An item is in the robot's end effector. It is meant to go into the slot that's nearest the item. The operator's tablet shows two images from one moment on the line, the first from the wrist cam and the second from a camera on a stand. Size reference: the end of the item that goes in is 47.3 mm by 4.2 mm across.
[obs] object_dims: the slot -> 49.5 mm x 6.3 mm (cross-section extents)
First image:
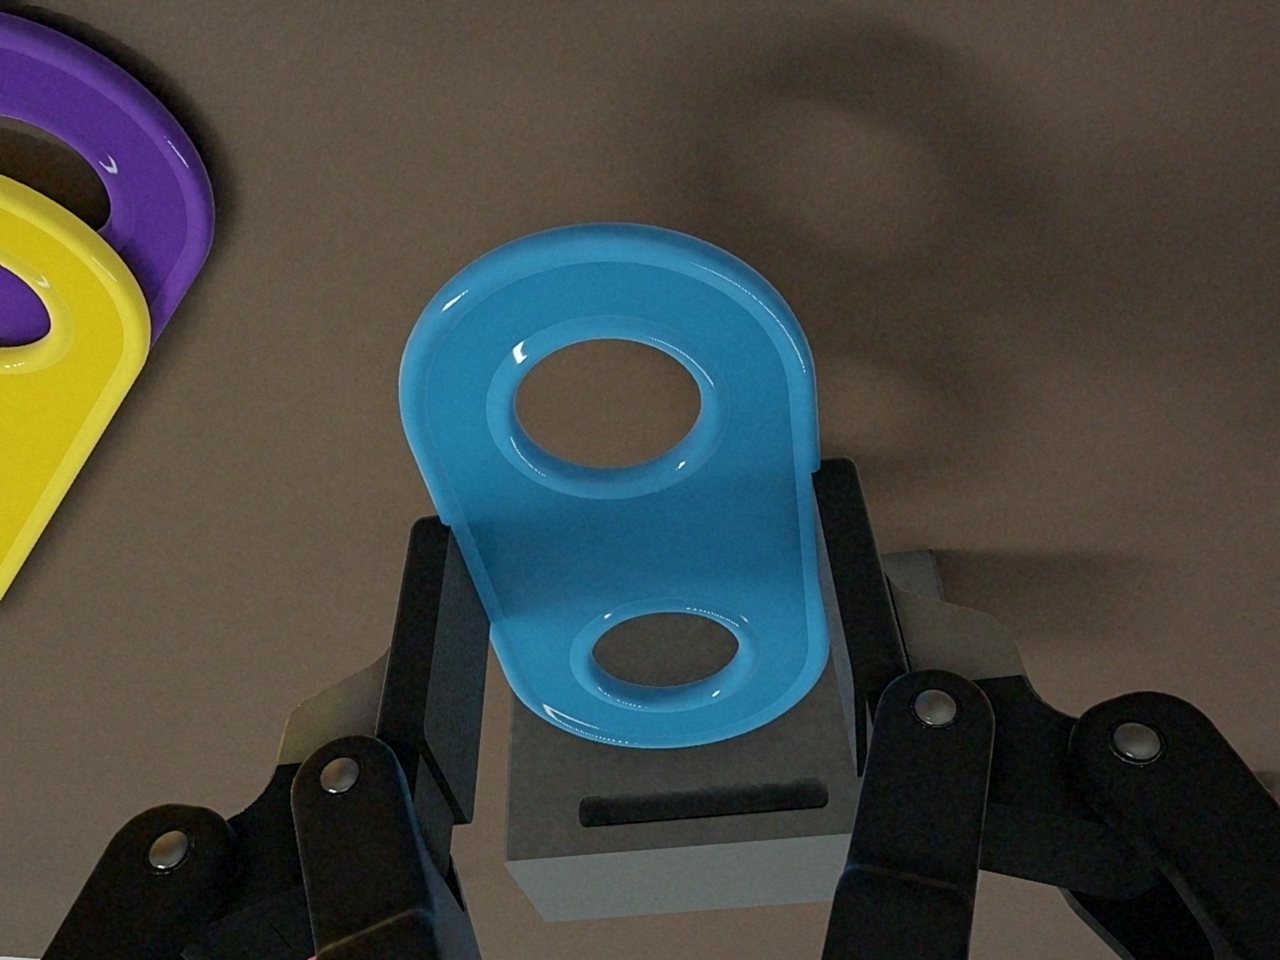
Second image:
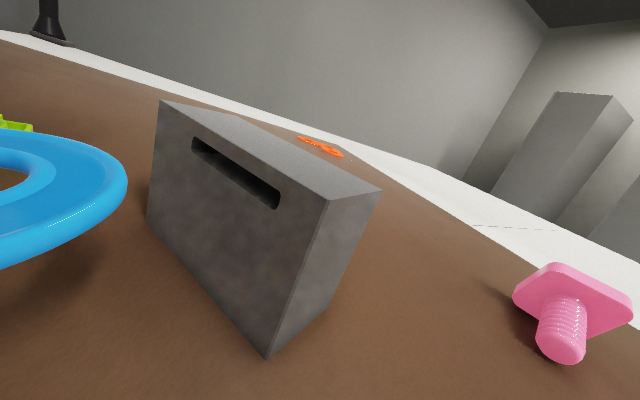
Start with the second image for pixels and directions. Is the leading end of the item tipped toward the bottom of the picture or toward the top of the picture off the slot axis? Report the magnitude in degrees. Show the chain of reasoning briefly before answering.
Leading end at x=120, y=166
10 mm back along its center line: x=61, y=171
If it were straight, that would be at x=60, y=165
The difference has a component of 5.9 px toward the bottom of the picture
At about 4.94 px/mm, that's 5.9 / 4.94 = 1.2 mm
Its tail end leans asin(1.2 / 10) = 7° that way, so its leading end points toward the top of the picture
=> Up, 7 degrees
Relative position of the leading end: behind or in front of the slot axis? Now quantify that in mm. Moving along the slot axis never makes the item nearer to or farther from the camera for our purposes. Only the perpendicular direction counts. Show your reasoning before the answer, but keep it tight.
The second image: leading end at x=120, y=166, slot at x=229, y=168
The first image: leading end at x=686, y=739, slot at x=702, y=802
Let g be the gap along the axis, d the offset away from the second image's camera, and s the offset downward in the second image
s ≈ -0.4 mm
In the second image it looks 24.4 mm out along the axis: 0.81 g + 0.59 d = 24.4
In the first image it looks 0.3 mm across the axis (right is positive): 0.98 d - 0.21 s = 0.3
Solving: g = 30.0 mm, d = 0.2 mm
=> Behind, 0.2 mm
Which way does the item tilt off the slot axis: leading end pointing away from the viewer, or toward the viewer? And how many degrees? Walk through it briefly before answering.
Leading end at x=120, y=166
10 mm back along its center line: x=61, y=171
If it were straight, that would be at x=60, y=165
The difference has a component of 0.5 px away from the viewer
At about 1.2 px/mm, that's 0.5 / 1.2 = 0.4 mm
Its tail end leans asin(0.4 / 10) = 2° that way, so its leading end points toward the viewer
=> Toward, 2 degrees
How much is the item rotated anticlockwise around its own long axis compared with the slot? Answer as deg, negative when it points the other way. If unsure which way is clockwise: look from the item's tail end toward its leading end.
+1
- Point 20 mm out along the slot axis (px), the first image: x=690, y=761
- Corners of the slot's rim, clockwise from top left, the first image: x=578, y=797, x=826, y=775, x=830, y=807, x=578, y=828
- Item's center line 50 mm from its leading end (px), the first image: x=641, y=553
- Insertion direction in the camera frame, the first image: [0.15, 0.61, 0.78]
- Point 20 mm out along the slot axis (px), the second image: x=166, y=168
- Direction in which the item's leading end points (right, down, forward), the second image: [0.58, -0.21, 0.78]
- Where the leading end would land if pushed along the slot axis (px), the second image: x=229, y=167
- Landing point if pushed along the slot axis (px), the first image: x=704, y=803
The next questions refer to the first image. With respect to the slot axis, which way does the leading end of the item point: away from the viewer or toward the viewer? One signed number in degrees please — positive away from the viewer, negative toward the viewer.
-7
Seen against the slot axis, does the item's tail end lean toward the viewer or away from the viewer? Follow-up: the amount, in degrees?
Away, 7 degrees
